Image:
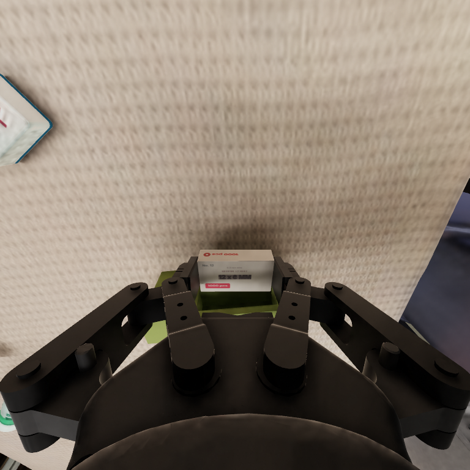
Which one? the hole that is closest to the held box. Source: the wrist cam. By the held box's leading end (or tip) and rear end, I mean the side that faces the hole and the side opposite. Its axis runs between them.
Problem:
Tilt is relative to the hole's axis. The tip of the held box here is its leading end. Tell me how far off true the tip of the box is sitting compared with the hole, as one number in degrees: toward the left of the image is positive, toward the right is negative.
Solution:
4°
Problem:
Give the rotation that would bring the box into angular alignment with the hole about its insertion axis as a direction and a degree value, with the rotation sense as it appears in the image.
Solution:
anticlockwise 2 deg
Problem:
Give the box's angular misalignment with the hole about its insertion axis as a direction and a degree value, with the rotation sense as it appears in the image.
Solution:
clockwise 2 deg
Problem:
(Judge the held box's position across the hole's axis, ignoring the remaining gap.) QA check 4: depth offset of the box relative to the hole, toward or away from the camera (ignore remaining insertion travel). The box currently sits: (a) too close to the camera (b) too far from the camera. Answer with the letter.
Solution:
b
